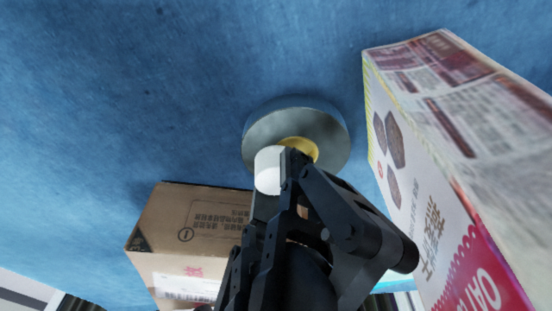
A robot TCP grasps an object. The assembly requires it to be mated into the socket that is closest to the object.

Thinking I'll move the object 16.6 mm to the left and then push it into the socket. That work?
No. That move goes the wrong way. Swing the object's rear end 7° to the left and 3° toward the viewer, pivoting on its leading end. Move the object 16.6 mm to the right. Then push it straight in.
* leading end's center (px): [274, 159]
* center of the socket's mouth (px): [295, 154]
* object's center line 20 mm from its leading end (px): [277, 178]
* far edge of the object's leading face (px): [274, 171]
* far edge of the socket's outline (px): [294, 169]
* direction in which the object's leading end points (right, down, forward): [-0.11, -0.71, 0.69]
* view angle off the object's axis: 47°
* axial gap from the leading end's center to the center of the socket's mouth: 4.6 mm
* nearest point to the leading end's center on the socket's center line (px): [295, 158]
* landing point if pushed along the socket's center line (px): [274, 155]
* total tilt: 8°
